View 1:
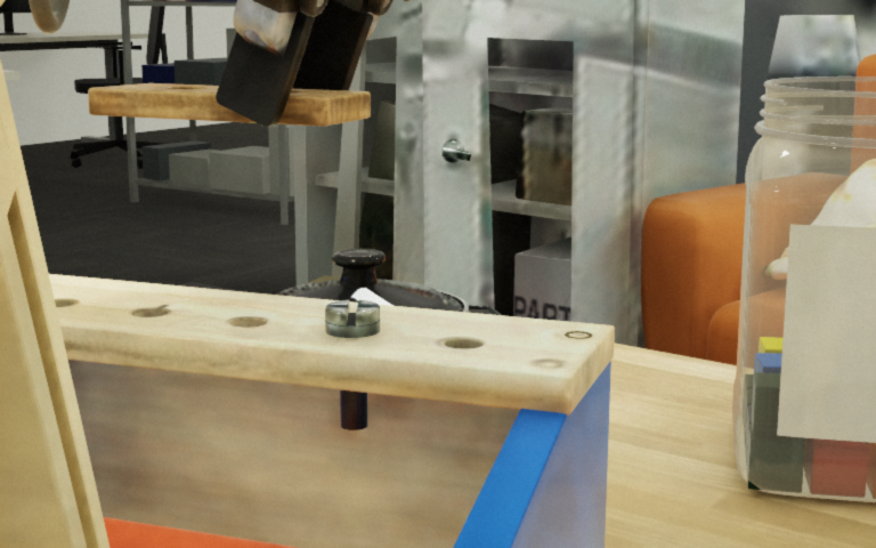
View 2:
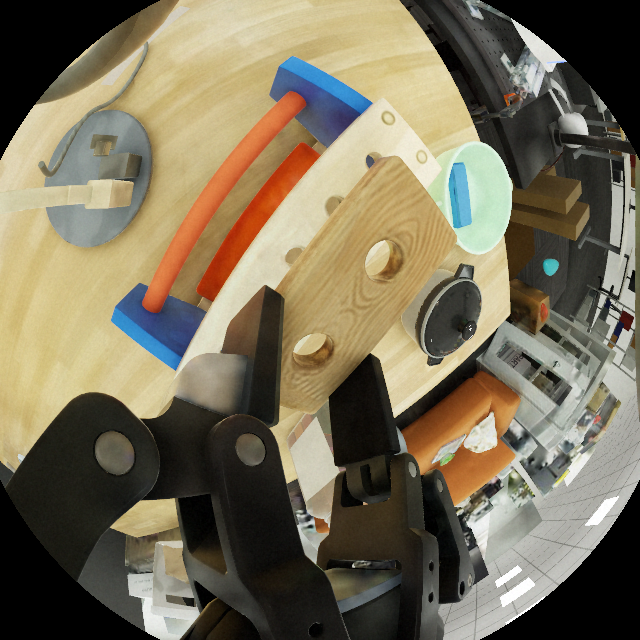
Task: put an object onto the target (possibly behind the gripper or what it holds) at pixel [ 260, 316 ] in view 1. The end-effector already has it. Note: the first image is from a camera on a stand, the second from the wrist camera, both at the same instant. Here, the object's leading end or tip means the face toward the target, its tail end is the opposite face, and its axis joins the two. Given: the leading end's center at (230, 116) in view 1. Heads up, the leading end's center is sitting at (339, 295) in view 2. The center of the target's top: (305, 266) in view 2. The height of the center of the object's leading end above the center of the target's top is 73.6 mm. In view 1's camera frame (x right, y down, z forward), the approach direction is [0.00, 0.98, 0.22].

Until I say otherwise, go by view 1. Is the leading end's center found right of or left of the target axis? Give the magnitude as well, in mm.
8 mm left
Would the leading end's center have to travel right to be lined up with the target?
yes
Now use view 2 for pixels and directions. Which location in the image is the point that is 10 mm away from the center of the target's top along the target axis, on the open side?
(310, 270)
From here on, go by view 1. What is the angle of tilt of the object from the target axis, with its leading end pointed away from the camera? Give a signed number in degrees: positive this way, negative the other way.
-1
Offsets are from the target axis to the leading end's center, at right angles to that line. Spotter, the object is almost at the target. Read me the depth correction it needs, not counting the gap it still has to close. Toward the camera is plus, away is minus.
-9 mm
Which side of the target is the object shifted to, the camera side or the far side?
The camera side, 9 mm.
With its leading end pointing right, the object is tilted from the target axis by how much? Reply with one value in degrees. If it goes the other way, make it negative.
-1
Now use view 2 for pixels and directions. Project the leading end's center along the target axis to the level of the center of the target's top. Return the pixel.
(294, 252)
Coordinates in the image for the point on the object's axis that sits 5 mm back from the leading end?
(345, 301)
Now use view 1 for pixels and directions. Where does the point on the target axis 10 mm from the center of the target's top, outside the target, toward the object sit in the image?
(260, 289)
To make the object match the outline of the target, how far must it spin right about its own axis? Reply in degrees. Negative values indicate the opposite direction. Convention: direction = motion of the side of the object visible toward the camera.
-1
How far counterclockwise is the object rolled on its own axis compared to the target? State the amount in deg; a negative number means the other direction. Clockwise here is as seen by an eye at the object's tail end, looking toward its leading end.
1
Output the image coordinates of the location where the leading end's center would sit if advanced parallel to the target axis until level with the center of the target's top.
(238, 323)
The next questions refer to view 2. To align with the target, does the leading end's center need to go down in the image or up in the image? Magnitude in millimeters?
10 mm down
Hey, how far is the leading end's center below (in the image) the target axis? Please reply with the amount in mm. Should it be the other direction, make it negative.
-10
